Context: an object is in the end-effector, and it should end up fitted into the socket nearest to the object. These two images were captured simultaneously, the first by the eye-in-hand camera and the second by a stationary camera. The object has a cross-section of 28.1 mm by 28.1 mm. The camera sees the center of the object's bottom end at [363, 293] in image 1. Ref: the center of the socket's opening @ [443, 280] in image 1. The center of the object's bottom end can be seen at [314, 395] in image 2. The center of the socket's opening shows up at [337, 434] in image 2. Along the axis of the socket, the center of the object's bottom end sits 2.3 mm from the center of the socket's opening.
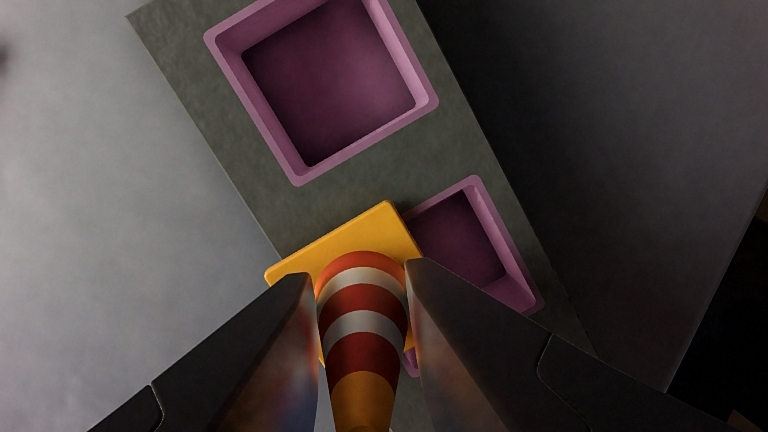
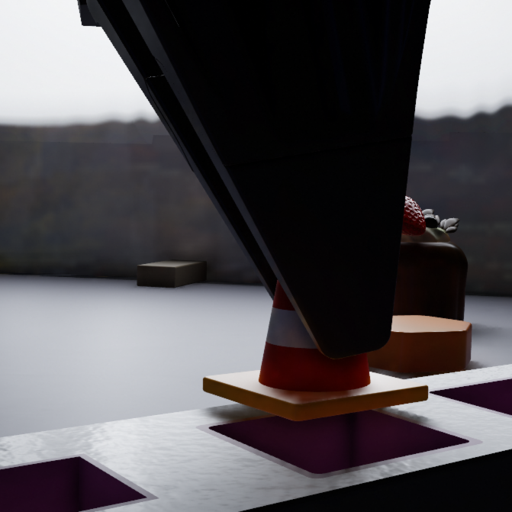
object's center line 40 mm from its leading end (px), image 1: [362, 417]
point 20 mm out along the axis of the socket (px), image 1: [465, 319]
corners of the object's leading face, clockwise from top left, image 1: [264, 270], [389, 197], [459, 316], [339, 383]
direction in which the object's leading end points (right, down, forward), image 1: [-0.04, -0.19, 0.98]
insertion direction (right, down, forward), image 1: [-0.06, -0.19, 0.98]
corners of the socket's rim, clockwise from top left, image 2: [205, 427], [352, 403], [473, 441], [316, 475]
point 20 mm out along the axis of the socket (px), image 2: [340, 304]
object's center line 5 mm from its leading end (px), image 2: [315, 366]
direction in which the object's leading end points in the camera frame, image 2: [-0.02, 1.00, 0.03]
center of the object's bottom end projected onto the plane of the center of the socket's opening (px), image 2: [314, 409]
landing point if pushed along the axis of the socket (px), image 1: [363, 289]
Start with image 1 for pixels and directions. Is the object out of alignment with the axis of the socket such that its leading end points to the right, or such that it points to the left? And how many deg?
right, 1°
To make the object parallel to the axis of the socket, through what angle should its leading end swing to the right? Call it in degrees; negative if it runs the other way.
-1
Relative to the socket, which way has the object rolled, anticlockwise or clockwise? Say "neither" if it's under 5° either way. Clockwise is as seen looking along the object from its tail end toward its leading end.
neither
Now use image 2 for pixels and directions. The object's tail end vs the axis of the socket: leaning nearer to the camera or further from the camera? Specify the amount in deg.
further, 1°
